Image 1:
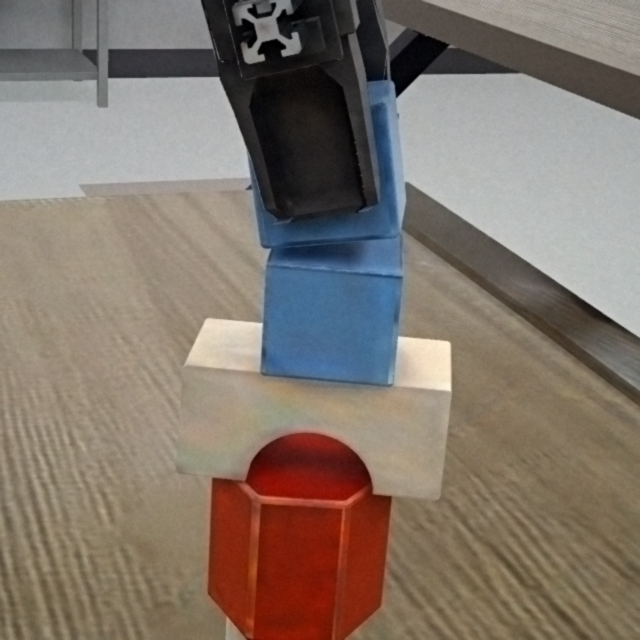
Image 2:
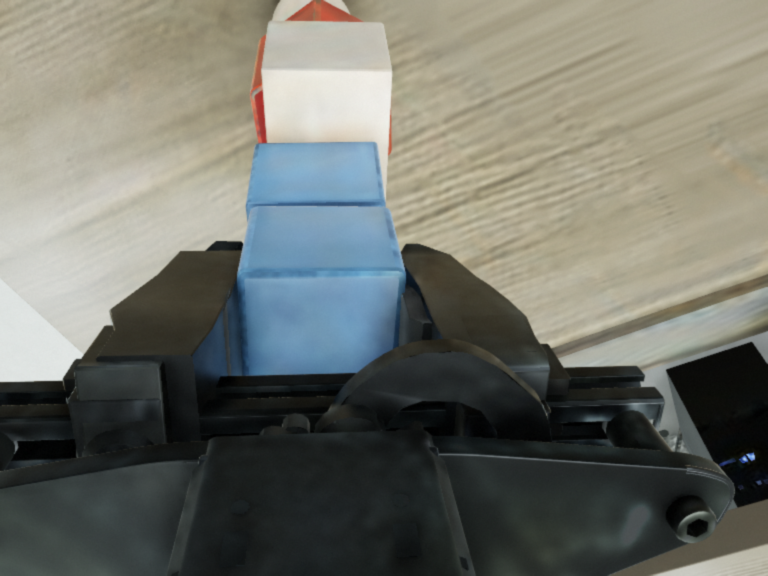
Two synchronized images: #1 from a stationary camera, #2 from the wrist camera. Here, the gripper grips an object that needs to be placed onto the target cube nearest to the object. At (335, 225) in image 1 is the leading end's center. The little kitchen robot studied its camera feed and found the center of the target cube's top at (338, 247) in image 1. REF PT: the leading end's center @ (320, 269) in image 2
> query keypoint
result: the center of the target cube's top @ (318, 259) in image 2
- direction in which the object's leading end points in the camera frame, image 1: [0.12, 0.93, 0.34]
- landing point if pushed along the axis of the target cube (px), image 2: (320, 256)
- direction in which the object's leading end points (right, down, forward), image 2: [-0.09, -0.50, 0.86]
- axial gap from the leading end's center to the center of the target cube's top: 5 mm
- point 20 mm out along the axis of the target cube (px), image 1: (344, 160)
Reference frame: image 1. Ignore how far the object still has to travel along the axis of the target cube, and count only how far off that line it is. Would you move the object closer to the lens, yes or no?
Yes
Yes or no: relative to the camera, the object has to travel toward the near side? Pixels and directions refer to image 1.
Yes
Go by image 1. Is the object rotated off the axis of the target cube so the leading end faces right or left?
right
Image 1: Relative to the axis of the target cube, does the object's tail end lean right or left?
left
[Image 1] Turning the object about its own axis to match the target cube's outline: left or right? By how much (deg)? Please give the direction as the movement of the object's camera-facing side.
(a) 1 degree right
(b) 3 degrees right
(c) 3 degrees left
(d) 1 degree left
b
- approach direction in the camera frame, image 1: [-0.06, 0.93, 0.37]
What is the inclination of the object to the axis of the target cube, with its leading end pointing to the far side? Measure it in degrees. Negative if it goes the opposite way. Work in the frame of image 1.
-1
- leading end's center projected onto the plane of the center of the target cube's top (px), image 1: (334, 246)
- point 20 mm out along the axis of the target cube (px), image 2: (317, 320)
